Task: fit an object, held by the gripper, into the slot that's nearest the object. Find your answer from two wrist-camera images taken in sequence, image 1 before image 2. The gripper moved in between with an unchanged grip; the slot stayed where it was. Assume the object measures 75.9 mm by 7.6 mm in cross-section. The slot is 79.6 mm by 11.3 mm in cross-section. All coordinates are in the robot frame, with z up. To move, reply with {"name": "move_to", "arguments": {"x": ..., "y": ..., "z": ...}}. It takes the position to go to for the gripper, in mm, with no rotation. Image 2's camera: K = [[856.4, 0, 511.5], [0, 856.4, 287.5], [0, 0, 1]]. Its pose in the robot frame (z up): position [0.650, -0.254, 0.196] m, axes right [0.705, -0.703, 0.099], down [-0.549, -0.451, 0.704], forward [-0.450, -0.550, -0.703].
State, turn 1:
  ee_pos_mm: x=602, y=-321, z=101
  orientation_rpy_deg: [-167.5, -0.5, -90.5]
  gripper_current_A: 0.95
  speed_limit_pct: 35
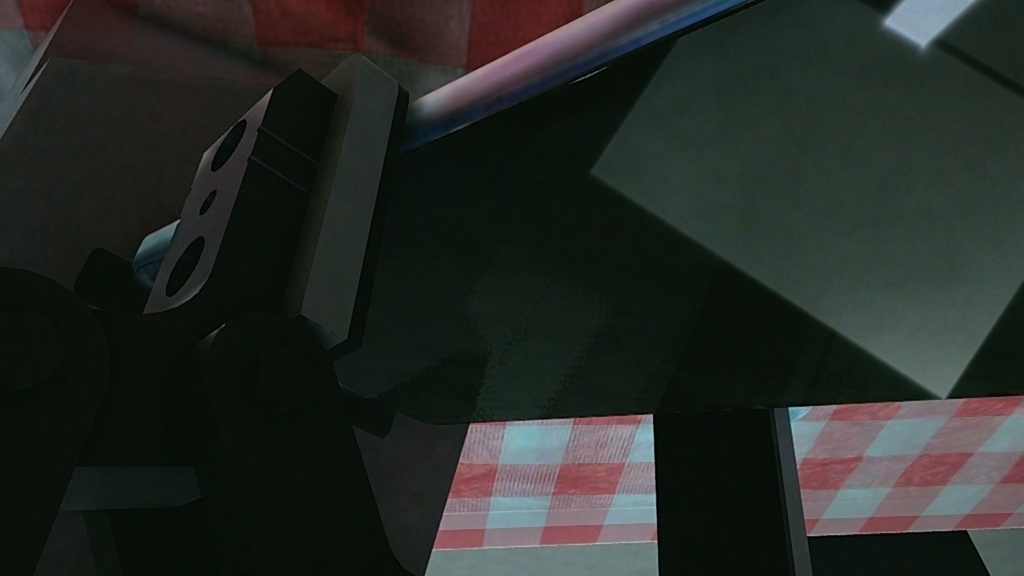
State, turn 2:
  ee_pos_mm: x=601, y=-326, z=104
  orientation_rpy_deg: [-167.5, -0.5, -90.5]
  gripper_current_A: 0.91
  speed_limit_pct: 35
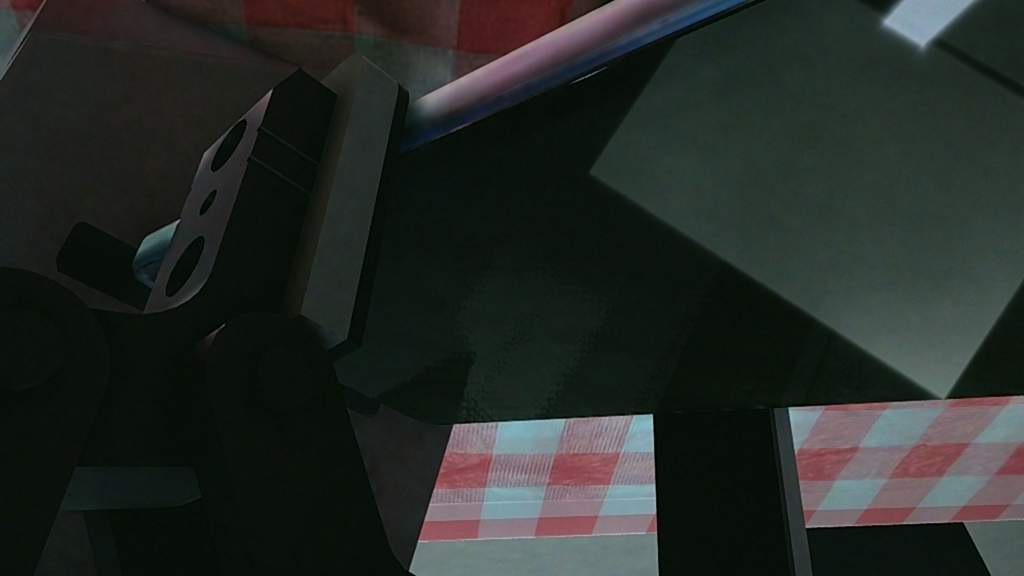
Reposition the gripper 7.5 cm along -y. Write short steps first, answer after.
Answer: Now at x=601, y=-326, z=104
Move by x=0, y=-75, z=0
x: 601 + 0 = 601
y: -326 - 75 = -401
z: 104 + 0 = 104
Answer: {"name": "move_to", "arguments": {"x": 601, "y": -401, "z": 104}}
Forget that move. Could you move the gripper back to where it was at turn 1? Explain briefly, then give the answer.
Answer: Now at x=601, y=-326, z=104
Move by x=1, y=5, z=-3
x: 601 + 1 = 602
y: -326 + 5 = -321
z: 104 - 3 = 101
Answer: {"name": "move_to", "arguments": {"x": 602, "y": -321, "z": 101}}
